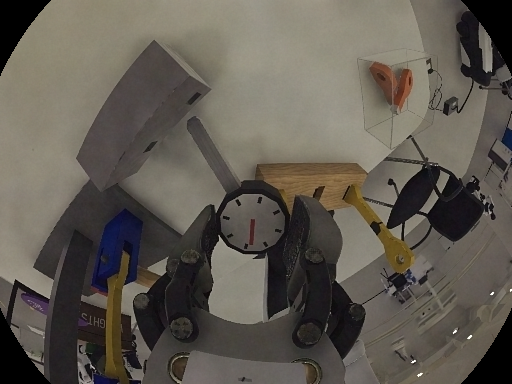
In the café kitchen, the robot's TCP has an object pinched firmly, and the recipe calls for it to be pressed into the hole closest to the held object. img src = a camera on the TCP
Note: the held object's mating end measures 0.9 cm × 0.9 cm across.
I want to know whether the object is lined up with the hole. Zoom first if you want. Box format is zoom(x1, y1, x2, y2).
zoom(140, 40, 250, 150)
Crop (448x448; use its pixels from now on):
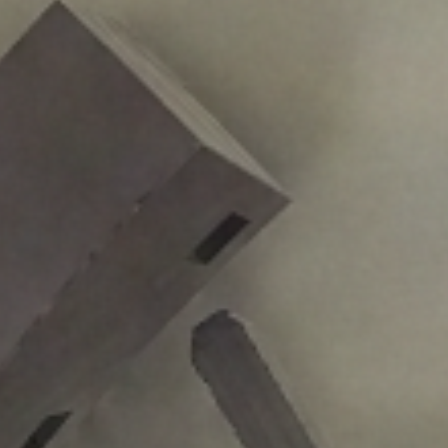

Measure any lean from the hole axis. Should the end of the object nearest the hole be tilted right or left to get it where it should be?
left

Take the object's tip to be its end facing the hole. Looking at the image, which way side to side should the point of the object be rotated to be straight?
Left
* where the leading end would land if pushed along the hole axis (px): [177, 282]
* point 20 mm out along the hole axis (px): [307, 336]

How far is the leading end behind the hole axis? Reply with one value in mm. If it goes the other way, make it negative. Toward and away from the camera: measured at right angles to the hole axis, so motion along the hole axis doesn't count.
2.0
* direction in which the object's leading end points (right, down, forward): [-0.50, -0.83, -0.25]
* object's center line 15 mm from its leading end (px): [262, 404]
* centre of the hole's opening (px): [218, 239]
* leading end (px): [211, 319]

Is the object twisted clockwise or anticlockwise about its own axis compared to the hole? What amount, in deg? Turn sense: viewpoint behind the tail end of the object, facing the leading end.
Can't tell exactly from this view: probably between 25° clockwise and 6° anticlockwise. A closer look or another angle would help.
